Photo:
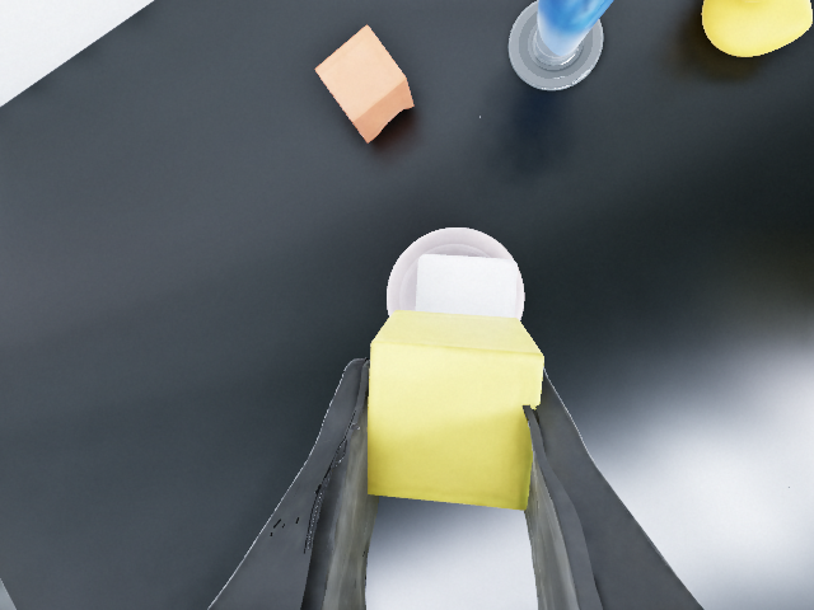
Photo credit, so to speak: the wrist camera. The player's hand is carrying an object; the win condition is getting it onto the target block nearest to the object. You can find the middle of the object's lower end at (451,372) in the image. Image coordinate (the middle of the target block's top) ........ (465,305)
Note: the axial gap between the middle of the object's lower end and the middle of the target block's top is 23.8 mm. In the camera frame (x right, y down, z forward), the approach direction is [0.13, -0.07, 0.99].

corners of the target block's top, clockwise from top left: (419,255), (518,260), (510,355), (413,347)
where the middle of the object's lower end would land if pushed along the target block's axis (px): (452,356)
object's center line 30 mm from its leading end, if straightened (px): (448,405)
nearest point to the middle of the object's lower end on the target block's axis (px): (466,311)

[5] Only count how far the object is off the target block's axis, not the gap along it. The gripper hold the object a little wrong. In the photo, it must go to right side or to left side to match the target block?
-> Right side

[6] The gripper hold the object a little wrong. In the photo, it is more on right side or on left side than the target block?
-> Left side

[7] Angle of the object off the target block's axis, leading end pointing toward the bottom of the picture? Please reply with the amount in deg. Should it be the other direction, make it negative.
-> -6.8

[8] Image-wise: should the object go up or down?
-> Up

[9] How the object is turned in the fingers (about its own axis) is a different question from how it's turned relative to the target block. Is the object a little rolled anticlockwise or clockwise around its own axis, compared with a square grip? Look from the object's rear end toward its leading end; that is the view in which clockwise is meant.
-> clockwise
